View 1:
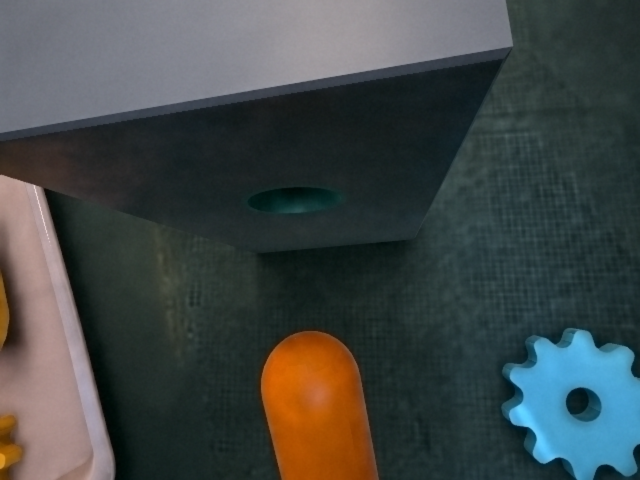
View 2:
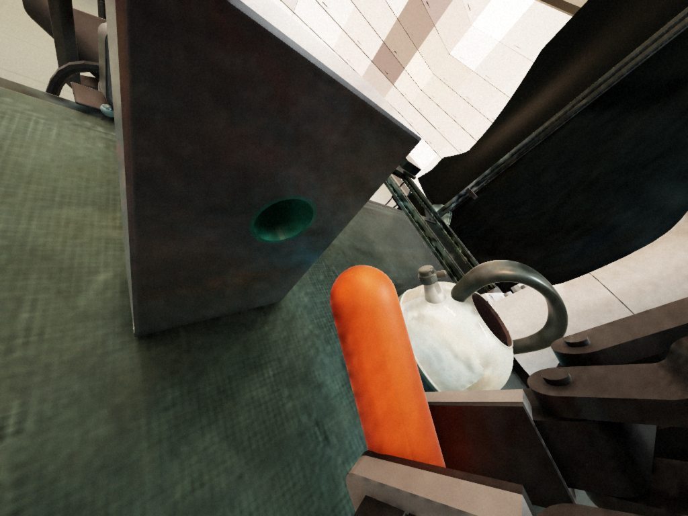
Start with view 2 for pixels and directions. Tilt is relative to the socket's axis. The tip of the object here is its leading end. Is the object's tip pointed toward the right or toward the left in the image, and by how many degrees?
Toward the right, 13°

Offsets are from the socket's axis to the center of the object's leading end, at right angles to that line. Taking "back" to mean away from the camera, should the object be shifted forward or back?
back

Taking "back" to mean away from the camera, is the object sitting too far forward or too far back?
too far forward

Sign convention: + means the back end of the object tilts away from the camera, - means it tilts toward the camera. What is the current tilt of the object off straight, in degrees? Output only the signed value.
+17

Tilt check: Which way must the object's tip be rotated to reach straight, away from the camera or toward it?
The tip must be rotated 17° away from the camera.

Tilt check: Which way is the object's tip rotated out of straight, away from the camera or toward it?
The tip is rotated 17° toward the camera.

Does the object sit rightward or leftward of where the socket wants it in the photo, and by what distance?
Rightward, 13.2 mm
